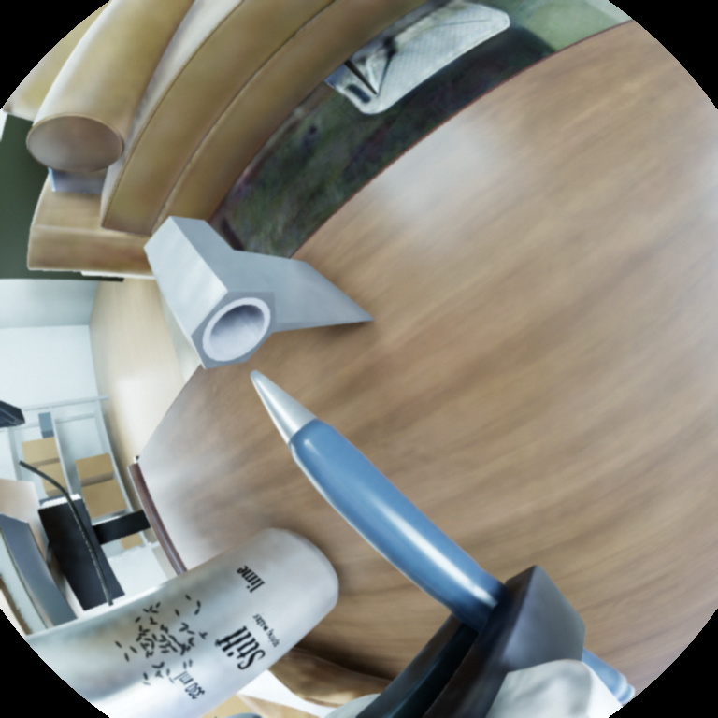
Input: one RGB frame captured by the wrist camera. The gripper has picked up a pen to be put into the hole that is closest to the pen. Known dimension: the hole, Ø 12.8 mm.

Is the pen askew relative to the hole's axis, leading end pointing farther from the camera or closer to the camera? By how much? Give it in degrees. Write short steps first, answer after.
Leading end at (252, 371)
50 mm back along its center line: (444, 571)
If it were straight, that would be at (448, 583)
The difference has a component of 9.8 px farther from the camera
At about 1.97 px/mm, that's 9.8 / 1.97 = 5.0 mm
Its back end leans asin(5.0 / 50) = 6° that way, so its leading end points closer to the camera
Answer: 6 degrees closer

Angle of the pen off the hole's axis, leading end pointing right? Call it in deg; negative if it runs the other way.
-1

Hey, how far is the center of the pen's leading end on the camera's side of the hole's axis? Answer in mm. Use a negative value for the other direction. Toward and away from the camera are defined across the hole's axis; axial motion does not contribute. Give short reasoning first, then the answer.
Leading end at (252, 371), hole at (237, 331)
Gap along the axis ≈ 9.4 mm
Pushed straight in, it lands at (229, 340)
Its miss has a component of 2.1 px farther from the camera
Scale that way ≈ 3.13 px/mm
Offset = 2.1 / 3.13 = 0.7 mm
Answer: -0.7
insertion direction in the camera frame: [-0.68, -0.65, 0.35]
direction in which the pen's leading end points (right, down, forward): [-0.69, -0.68, 0.26]
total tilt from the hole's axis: 6 degrees
